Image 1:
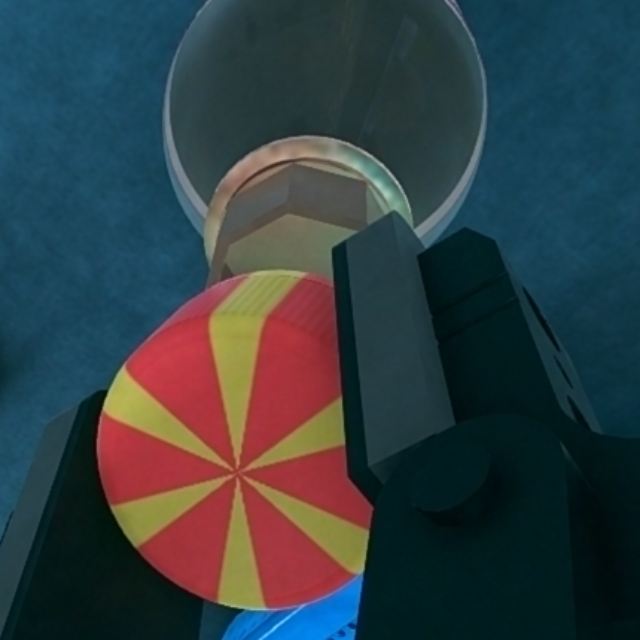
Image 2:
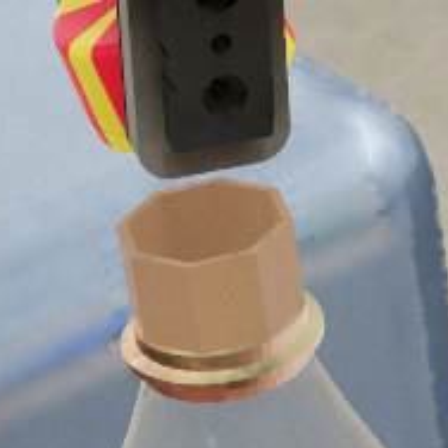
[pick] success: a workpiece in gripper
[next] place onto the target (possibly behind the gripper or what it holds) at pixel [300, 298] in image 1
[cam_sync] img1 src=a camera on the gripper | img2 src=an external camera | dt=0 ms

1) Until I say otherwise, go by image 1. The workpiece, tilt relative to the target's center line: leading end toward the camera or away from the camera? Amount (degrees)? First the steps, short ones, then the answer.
Leading end at (284, 413)
10 mm back along its center line: (260, 444)
If it were straight, that would be at (277, 468)
The difference has a component of 19.2 px toward the camera
At about 8.13 px/mm, that's 19.2 / 8.13 = 2.4 mm
Its rear end leans asin(2.4 / 10) = 14° that way, so its leading end points away from the camera
Answer: Away, 14°

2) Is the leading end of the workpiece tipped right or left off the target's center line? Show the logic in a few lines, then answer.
Leading end at (284, 413)
10 mm back along its center line: (260, 444)
If it were straight, that would be at (277, 468)
The difference has a component of 19.7 px left
At about 10.06 px/mm, that's 19.7 / 10.06 = 2.0 mm
Its rear end leans asin(2.0 / 10) = 12° that way, so its leading end points right
Answer: Right

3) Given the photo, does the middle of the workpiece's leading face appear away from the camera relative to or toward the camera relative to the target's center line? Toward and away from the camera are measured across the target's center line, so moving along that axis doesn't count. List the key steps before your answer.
Image 1: leading end at (284, 413), target at (300, 298)
Image 2: leading end at (195, 82), target at (204, 221)
Let g be the gap along the axis, d the offset away from image 1's camera, and s the offset to the right in image 1
s ≈ -0.3 mm
In image 1 it looks 12.6 mm out along the axis: 0.45 g + 0.9 d = 12.6
In image 2 it looks 19.8 mm out along the axis: 0.87 g - 0.23 d + 0.43 s = 19.8
Solving: g = 23.5 mm, d = 2.2 mm
Answer: Away

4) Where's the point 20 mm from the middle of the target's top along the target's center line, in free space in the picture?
(290, 379)

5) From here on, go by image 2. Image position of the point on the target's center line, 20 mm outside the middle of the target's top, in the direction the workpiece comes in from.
(184, 101)

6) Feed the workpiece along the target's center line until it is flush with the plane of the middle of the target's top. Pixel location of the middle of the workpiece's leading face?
(218, 224)

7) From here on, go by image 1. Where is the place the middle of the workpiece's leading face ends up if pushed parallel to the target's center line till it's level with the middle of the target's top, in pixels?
(296, 315)
